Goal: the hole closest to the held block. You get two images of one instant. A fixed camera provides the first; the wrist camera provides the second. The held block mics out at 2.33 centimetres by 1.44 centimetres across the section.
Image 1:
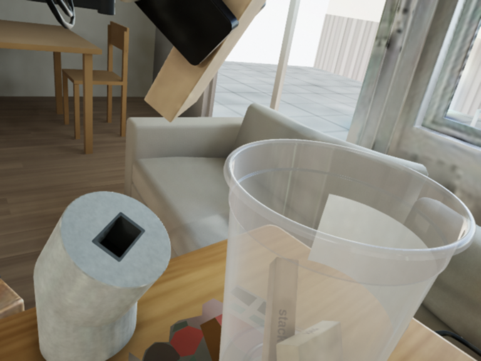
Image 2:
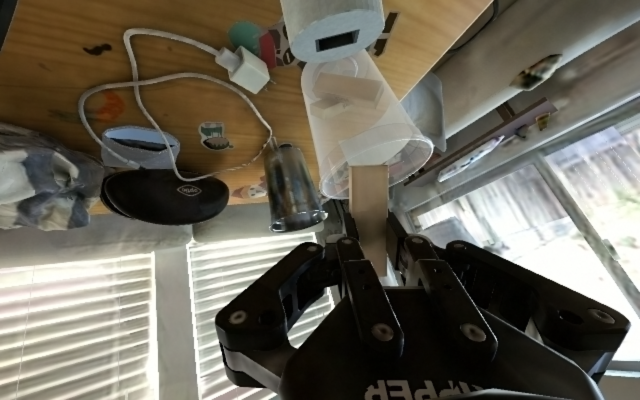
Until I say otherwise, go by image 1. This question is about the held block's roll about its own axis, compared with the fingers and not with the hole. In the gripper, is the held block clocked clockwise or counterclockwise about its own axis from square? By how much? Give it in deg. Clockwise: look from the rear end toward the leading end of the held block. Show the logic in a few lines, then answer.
Across its leading end, its midline runs from (158, 89) to (183, 112)
Square in the fingers, that would run from (158, 90) to (184, 111)
So it's rolled about 2° clockwise
Final answer: 2° clockwise

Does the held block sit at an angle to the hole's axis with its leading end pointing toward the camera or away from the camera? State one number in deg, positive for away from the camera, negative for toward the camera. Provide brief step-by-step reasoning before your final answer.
If it were straight, the held block would be seen about 61° from end-on
It's seen about 52° from end-on
Its rear end leans 61 - 52 = 9° toward the camera, so its leading end points away from the camera
Final answer: 9

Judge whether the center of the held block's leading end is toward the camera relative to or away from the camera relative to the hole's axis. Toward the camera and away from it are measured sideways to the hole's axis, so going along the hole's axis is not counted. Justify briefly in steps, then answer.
Image 1: leading end at (171, 101), hole at (120, 235)
Image 2: leading end at (367, 165), hole at (336, 41)
Let g be the gap along the axis, d the offset away from image 1's camera, and s the offset to the right in image 1
s ≈ -16.0 mm
In image 1 it looks 58.5 mm out along the axis: 0.66 g + 0.75 d + 0.04 s = 58.5
In image 2 it looks 70.6 mm out along the axis: 0.92 g + 0.39 s = 70.6
Solving: g = 83.5 mm, d = 5.4 mm
Final answer: Away
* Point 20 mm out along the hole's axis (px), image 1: (135, 214)
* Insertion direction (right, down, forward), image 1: [-0.57, 0.63, 0.52]
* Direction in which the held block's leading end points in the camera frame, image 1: [-0.54, 0.53, 0.65]
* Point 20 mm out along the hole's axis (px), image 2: (342, 73)
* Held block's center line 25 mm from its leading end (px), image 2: (367, 203)
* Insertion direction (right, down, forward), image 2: [-0.20, -0.97, -0.15]
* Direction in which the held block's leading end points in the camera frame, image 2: [-0.04, -0.98, -0.18]
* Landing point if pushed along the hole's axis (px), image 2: (343, 26)
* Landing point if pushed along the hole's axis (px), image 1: (98, 213)

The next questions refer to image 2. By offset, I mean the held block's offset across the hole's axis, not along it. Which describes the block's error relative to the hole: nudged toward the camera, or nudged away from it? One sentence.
It's nudged toward the camera.

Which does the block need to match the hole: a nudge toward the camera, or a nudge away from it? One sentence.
It needs a nudge away from the camera.
